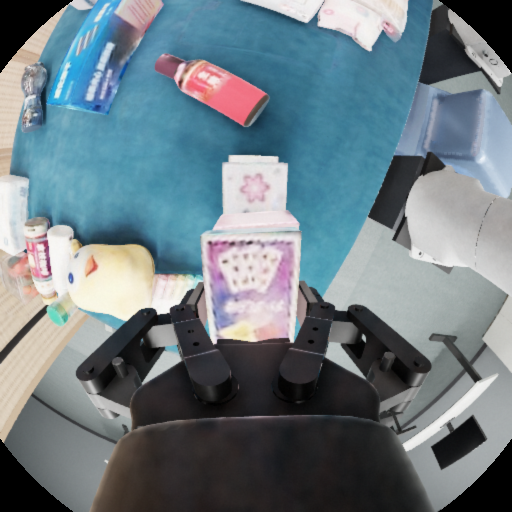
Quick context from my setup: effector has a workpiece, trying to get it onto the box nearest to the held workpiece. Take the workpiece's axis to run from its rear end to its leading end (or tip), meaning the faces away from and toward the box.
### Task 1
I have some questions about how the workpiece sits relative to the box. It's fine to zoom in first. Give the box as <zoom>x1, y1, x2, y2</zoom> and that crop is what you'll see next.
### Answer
<zoom>190, 190, 380, 380</zoom>
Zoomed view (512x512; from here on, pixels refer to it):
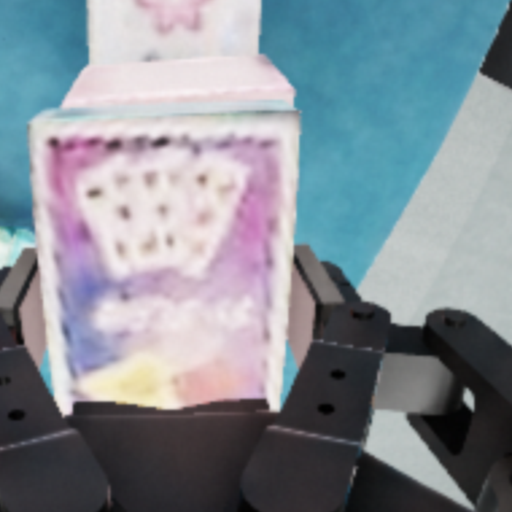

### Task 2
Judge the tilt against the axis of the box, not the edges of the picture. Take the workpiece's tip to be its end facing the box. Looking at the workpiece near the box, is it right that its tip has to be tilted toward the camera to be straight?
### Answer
Yes

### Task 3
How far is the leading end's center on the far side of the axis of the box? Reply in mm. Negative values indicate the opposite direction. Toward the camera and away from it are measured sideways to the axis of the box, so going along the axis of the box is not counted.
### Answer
-3

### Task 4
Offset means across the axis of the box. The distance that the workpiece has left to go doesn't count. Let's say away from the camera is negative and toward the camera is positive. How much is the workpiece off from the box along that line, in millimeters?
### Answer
+3 mm

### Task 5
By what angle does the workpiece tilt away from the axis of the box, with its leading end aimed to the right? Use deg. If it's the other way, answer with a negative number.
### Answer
0

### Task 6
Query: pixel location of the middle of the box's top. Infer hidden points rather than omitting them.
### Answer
(171, 250)

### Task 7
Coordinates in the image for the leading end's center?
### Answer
(165, 273)

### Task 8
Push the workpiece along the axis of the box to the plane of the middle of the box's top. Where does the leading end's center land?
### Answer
(164, 242)
